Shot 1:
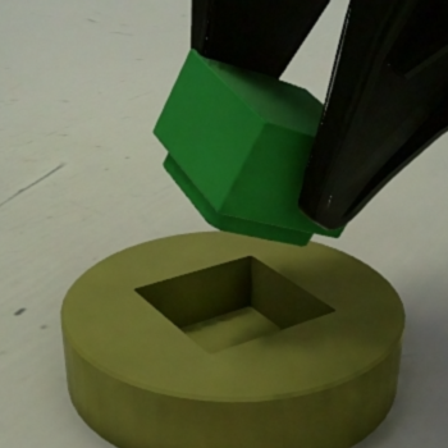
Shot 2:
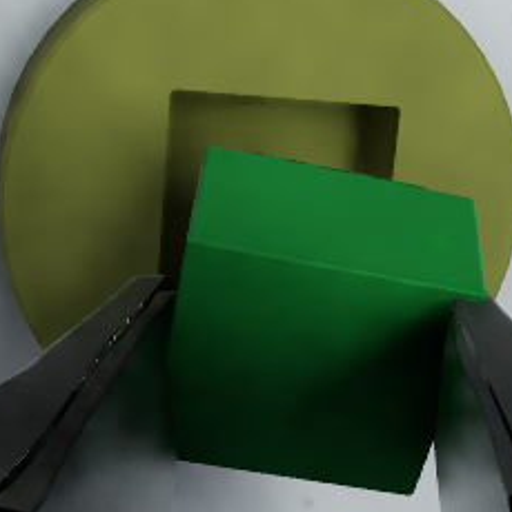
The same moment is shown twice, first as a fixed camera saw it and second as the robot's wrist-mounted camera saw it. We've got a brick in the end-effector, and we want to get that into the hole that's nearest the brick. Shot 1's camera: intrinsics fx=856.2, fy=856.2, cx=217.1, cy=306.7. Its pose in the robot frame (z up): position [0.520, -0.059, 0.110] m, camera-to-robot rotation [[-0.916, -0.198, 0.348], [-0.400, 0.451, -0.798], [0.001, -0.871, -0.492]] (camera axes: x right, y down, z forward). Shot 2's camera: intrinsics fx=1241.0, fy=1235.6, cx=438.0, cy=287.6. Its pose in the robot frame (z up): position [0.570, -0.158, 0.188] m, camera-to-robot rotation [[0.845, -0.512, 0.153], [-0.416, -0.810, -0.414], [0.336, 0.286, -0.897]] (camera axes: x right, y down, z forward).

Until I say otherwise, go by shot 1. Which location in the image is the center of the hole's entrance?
x=232, y=299

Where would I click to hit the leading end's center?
x=234, y=205

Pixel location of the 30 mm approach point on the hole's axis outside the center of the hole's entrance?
x=233, y=171

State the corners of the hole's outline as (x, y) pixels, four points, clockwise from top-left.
x=132, y=289, x=251, y=255, x=337, y=310, x=209, y=354

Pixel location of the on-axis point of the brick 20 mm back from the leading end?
x=279, y=120

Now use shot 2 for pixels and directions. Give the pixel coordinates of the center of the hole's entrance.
x=279, y=212

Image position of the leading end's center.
x=317, y=254

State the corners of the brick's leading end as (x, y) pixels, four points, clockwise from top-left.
x=229, y=145, x=446, y=189, x=393, y=350, x=196, y=315

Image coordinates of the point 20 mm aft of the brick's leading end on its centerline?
x=311, y=357

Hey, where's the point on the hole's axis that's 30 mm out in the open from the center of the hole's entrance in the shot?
x=333, y=269

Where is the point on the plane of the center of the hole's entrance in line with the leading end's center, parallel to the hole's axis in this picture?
x=277, y=212

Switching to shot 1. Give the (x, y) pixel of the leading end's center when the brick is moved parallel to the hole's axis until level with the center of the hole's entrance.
x=233, y=300

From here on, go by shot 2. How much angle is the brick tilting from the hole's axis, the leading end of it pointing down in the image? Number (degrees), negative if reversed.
-20

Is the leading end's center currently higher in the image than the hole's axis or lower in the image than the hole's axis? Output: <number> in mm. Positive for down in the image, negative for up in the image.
0.0

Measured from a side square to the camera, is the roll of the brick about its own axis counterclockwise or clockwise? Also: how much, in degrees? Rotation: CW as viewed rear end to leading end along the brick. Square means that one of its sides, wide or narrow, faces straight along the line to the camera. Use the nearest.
Clockwise, 9°

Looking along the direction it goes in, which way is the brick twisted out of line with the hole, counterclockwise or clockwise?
It's twisted 4° clockwise out of line.

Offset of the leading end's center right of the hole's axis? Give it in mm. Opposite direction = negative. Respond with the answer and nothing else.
-0.2

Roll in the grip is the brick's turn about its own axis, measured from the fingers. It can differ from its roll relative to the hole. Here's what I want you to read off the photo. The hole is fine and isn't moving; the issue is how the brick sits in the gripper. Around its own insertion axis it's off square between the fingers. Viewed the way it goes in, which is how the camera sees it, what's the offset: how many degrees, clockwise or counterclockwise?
13 degrees clockwise
